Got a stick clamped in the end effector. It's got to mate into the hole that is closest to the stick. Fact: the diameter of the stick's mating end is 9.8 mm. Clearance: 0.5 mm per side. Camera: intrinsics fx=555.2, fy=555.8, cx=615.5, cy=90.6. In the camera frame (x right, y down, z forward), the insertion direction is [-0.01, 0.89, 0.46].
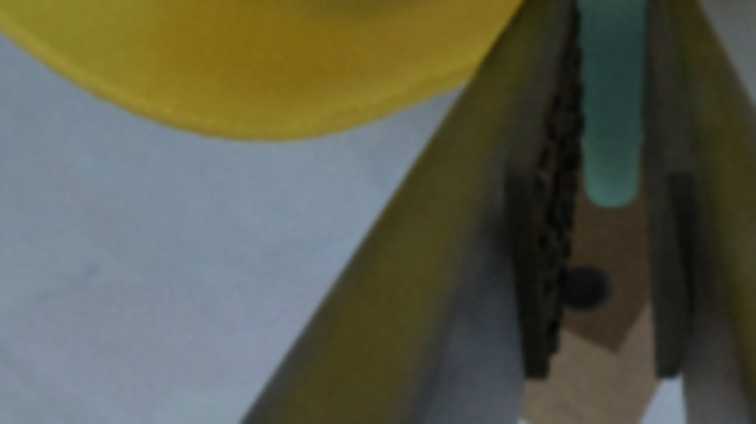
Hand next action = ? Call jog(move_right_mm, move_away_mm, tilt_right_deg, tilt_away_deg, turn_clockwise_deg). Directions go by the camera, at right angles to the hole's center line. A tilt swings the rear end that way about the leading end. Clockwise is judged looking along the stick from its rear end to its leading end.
jog(-5.8, 7.7, 1, 2, 0)
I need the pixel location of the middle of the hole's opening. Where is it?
(581, 287)
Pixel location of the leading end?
(611, 190)
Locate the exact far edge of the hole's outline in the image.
(582, 269)
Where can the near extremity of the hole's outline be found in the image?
(581, 308)
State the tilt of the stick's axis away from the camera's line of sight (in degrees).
50°
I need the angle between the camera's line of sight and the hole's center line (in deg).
43°
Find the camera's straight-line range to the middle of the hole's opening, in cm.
12.6 cm
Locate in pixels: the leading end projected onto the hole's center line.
(579, 165)
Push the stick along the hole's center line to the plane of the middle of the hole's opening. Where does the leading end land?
(610, 316)
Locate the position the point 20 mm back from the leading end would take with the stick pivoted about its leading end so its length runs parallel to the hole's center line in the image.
(613, 89)
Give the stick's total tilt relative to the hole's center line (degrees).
2°
